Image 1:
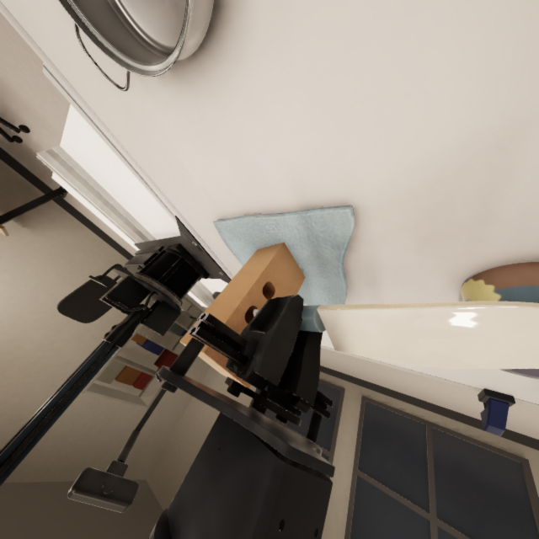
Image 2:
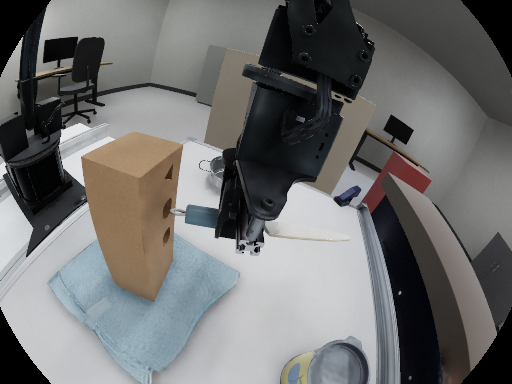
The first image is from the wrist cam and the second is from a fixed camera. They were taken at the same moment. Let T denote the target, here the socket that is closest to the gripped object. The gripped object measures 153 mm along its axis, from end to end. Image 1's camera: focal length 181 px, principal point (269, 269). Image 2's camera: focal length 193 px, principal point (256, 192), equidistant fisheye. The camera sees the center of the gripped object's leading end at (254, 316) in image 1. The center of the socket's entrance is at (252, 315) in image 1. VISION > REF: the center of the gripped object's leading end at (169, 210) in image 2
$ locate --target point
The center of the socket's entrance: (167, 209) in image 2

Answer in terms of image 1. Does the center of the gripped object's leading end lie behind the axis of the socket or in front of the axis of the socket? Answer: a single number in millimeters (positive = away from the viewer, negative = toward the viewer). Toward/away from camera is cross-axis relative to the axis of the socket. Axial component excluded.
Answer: 0

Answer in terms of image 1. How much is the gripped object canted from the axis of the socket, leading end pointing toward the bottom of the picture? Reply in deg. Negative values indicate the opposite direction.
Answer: +3

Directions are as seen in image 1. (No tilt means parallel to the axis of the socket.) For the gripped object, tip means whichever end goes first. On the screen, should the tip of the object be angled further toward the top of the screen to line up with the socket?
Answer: Yes

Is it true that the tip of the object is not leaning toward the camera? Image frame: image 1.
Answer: Yes

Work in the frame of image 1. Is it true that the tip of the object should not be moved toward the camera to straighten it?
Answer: No

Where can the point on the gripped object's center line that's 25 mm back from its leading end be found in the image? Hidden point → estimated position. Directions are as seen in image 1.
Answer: (272, 316)

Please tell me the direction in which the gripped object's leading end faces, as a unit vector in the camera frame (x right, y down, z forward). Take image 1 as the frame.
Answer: [-0.61, 0.19, 0.77]

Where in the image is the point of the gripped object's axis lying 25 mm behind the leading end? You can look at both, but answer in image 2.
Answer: (202, 216)

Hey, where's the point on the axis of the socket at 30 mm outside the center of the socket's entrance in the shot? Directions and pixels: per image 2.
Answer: (205, 222)

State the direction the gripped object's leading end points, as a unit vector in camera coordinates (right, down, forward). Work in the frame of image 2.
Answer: [-0.96, -0.18, -0.21]

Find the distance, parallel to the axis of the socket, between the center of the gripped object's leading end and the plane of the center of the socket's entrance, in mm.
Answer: 2 mm

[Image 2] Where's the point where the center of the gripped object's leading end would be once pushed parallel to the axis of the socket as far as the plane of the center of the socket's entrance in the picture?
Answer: (167, 209)

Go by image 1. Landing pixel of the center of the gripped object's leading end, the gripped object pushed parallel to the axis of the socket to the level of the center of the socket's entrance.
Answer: (252, 315)

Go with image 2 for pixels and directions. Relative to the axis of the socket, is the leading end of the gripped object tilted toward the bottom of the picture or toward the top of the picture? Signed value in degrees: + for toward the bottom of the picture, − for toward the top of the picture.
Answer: +8

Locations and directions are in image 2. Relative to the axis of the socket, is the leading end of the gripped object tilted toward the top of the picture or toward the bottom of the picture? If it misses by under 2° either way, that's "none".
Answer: down

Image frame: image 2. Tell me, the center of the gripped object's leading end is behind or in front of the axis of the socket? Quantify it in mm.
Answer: 0 mm

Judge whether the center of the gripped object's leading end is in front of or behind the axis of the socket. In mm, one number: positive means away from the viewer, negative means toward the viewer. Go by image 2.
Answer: 0
